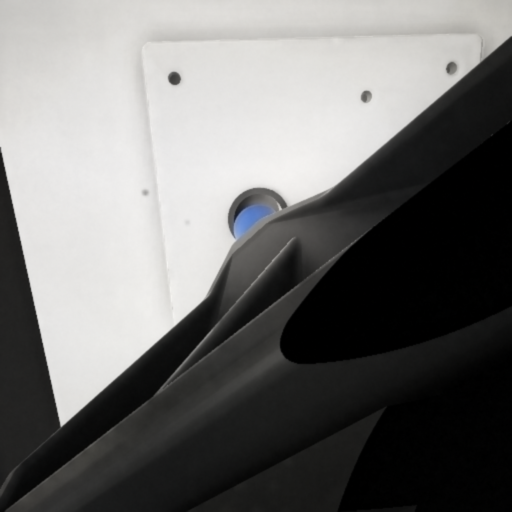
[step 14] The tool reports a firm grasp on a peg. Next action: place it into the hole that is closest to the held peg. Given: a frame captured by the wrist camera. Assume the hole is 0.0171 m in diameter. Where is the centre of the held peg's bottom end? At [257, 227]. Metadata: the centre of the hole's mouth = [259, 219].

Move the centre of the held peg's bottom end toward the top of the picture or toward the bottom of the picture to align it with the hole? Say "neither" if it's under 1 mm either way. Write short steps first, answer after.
Leading end at [257, 227], hole at [259, 219]
Gap along the axis ≈ 6.8 mm
Pushed straight in, it lands at [255, 224]
Its miss has a component of 5.0 px toward the bottom of the picture
Scale that way ≈ 2.89 px/mm
Offset = 5.0 / 2.89 = 1.7 mm
Final answer: up
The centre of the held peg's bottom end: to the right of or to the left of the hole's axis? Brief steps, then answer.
Leading end at [257, 227], hole at [259, 219]
Gap along the axis ≈ 6.8 mm
Pushed straight in, it lands at [255, 224]
Its miss has a component of 4.1 px left
Scale that way ≈ 2.9 px/mm
Offset = 4.1 / 2.9 = 1.4 mm
Final answer: left
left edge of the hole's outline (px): [233, 219]
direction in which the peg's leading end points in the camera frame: [-0.17, -0.35, 0.92]
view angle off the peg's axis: 19 degrees
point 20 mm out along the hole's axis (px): [268, 230]
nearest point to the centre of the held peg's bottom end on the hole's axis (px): [262, 222]
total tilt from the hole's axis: 6 degrees
